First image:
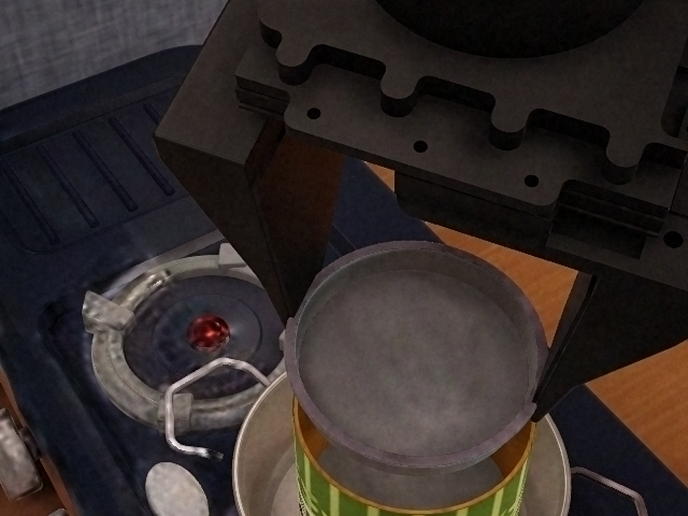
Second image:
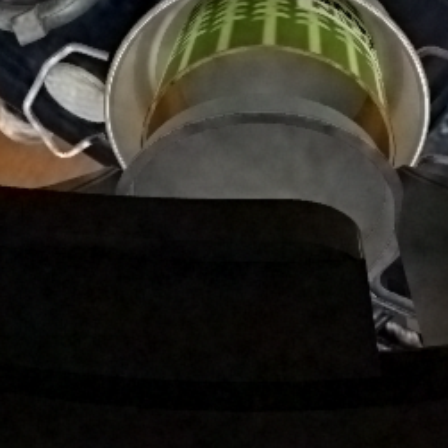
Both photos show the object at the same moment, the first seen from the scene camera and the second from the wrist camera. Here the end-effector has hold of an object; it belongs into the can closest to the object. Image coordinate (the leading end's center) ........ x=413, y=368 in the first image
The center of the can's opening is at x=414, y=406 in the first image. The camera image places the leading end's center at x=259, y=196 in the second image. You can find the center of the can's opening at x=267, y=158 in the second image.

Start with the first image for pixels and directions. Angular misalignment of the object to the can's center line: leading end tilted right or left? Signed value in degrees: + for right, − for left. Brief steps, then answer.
Leading end at x=413, y=368
10 mm back along its center line: x=416, y=347
If it were straight, that would be at x=415, y=343
The difference has a component of 1.1 px right
At about 4.15 px/mm, that's 1.1 / 4.15 = 0.3 mm
Its tail end leans asin(0.3 / 10) = 2° that way, so its leading end points left
=> -2

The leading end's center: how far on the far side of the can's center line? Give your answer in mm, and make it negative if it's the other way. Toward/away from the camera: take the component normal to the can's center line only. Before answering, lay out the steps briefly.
The first image: leading end at x=413, y=368, can at x=414, y=406
The second image: leading end at x=259, y=196, can at x=267, y=158
Let g be the gap along the axis, d the offset away from the first image's camera, and s the offset to the right in the first image
s ≈ -1.1 mm
In the first image it looks 9.3 mm out along the axis: 0.58 g + 0.82 d = 9.3
In the second image it looks 8.9 mm out along the axis: 0.56 g - 0.79 d - 0.25 s = 8.9
Solving: g = 15.7 mm, d = 0.2 mm
=> 0.2

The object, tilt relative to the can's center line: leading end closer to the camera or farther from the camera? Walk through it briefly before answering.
If it were straight, the object would be seen about 37° from end-on
It's seen about 31° from end-on
Its tail end leans 37 - 31 = 6° closer to the camera, so its leading end points farther from the camera
=> farther

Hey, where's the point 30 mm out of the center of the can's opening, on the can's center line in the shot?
x=421, y=333

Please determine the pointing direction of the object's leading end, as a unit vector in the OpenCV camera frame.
[-0.02, 0.59, 0.80]

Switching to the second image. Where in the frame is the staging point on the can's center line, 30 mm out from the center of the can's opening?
x=262, y=235

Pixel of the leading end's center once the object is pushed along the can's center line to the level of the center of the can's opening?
x=262, y=158

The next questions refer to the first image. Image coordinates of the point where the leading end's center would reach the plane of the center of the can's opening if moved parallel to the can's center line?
x=410, y=405
